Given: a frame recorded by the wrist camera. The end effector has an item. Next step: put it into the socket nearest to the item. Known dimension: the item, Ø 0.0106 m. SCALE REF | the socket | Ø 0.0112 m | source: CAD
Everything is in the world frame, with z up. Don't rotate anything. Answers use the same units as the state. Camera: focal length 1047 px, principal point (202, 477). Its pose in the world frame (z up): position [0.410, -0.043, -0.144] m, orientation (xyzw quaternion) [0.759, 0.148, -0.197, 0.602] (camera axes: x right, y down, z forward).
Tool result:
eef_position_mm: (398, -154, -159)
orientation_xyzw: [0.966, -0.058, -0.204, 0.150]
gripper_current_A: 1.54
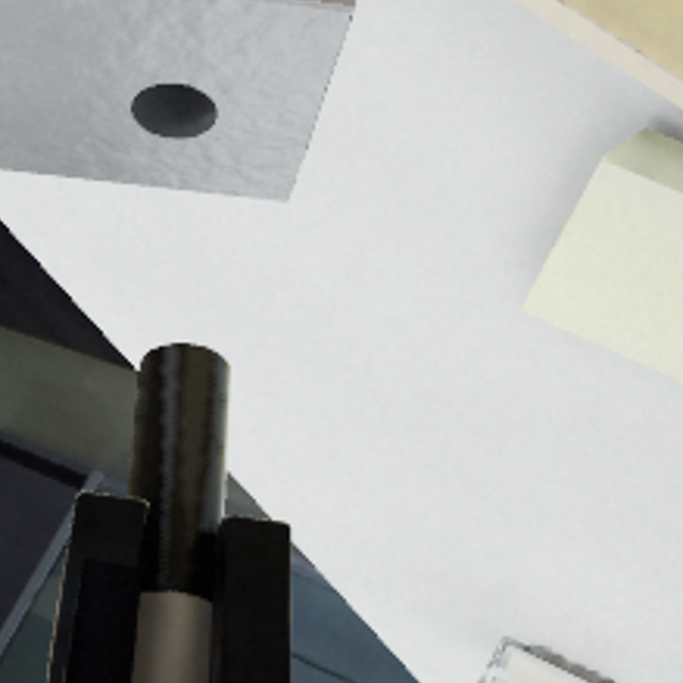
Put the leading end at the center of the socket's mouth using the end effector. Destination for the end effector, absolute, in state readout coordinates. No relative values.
(379, -160, -191)
